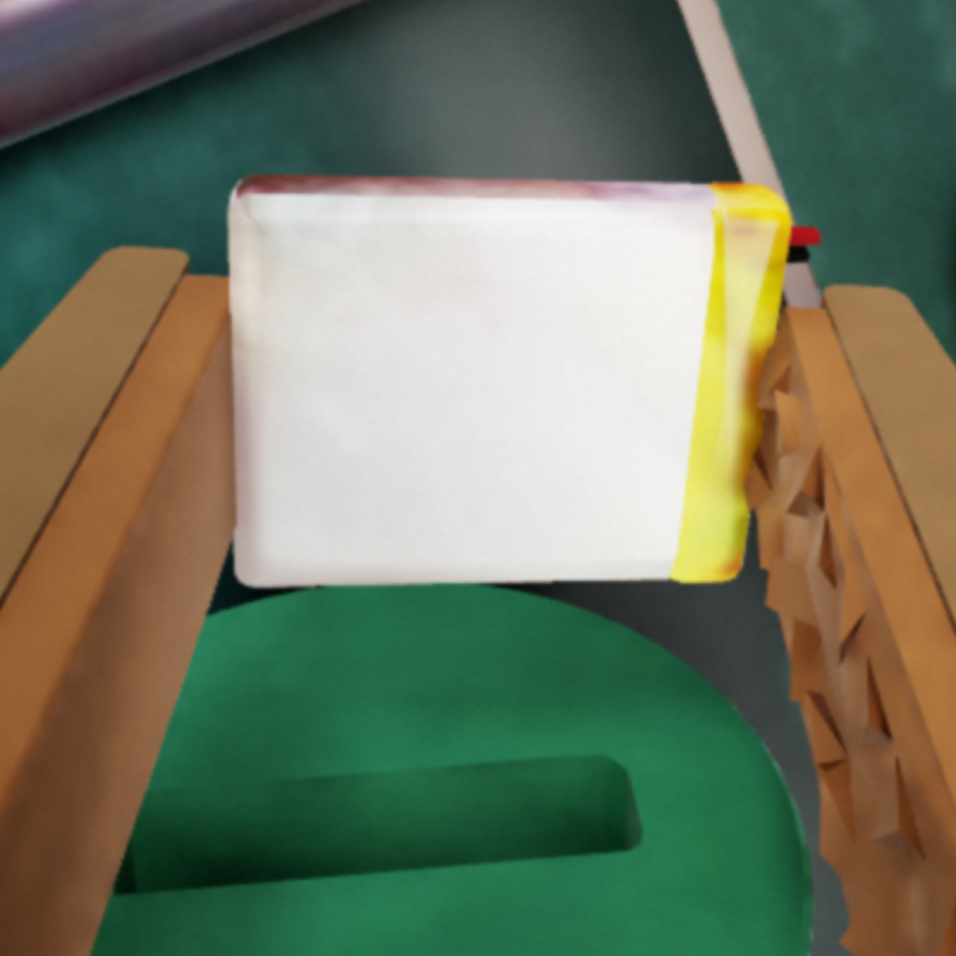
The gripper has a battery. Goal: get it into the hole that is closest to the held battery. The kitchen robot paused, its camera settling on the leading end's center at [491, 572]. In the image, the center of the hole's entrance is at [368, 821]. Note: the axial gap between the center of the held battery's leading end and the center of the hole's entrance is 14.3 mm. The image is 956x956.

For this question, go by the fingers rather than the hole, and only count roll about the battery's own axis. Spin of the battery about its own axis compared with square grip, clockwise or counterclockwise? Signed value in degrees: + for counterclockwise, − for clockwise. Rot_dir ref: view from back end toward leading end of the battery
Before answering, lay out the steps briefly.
Across its leading end, its midline runs from [235, 577] to [734, 567]
Square in the fingers, that would run from [240, 559] to [741, 585]
So it's rolled about 8° counterclockwise
=> 8

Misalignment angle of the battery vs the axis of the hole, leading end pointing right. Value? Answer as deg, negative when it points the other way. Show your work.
Leading end at [491, 572]
20 mm back along its center line: [510, 219]
If it were straight, that would be at [485, 220]
The difference has a component of 25.6 px right
At about 20.0 px/mm, that's 25.6 / 20.0 = 1.3 mm
Its back end leans asin(1.3 / 20) = 4° that way, so its leading end points left
=> -4

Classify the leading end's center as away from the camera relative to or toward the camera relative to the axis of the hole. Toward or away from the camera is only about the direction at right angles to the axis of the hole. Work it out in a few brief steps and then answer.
Leading end at [491, 572], hole at [368, 821]
Gap along the axis ≈ 14.3 mm
Pushed straight in, it lands at [495, 790]
Its miss has a component of 20.6 px away from the camera
Scale that way ≈ 12.87 px/mm
Offset = 20.6 / 12.87 = 1.6 mm
=> away

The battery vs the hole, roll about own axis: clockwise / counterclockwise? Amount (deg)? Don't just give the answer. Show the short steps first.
Across its leading end, its midline runs from [235, 577] to [734, 567]
Matched to the hole, that would run from [235, 575] to [735, 569]
So it's rolled about 1° counterclockwise
=> 1 deg counterclockwise

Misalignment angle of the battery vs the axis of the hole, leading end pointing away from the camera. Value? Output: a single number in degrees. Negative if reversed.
0

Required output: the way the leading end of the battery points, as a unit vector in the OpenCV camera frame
[-0.06, 0.96, 0.27]
